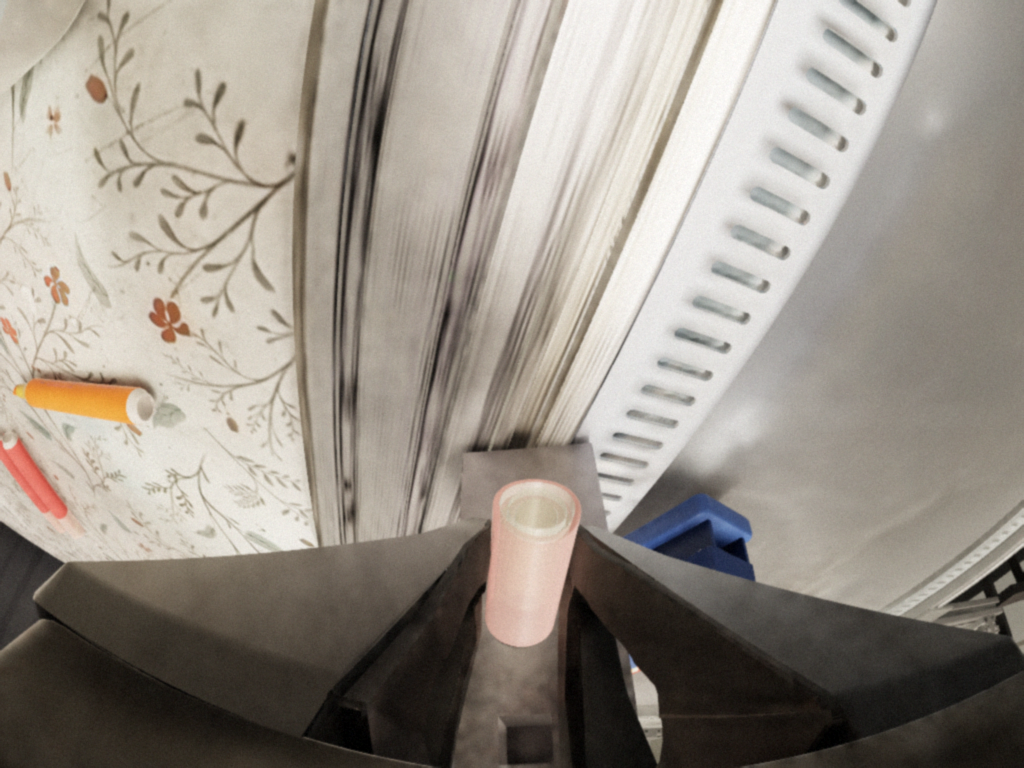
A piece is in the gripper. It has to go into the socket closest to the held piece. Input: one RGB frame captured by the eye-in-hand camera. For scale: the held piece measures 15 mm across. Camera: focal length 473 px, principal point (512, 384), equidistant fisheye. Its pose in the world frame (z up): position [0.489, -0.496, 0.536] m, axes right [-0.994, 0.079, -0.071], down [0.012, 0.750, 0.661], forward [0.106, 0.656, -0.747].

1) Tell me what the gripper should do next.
Swing the piece's back end 10° left and 9° towards the camera, pivoting on its leading end. Move the piece 6.5 mm away from the camera. Then guide it straight in.
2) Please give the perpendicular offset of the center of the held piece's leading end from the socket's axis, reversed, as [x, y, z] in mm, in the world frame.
[1.4, 0.0, -6.4]
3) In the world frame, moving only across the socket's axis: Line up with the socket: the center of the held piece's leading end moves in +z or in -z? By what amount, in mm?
-z, 6.4 mm
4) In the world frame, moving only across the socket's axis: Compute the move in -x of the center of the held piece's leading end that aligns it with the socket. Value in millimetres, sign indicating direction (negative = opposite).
-1.4
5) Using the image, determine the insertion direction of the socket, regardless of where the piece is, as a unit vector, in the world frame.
[0.00, 1.00, 0.00]
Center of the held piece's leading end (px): (519, 617)
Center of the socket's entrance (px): (519, 615)
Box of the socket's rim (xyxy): [486, 585, 553, 646]
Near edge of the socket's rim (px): (526, 646)
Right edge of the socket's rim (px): (553, 609)
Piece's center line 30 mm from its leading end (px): (534, 527)
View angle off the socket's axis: 21°
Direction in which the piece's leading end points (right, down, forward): [-0.07, 0.86, 0.50]
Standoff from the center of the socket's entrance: 15.8 mm
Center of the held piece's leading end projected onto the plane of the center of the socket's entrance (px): (524, 639)
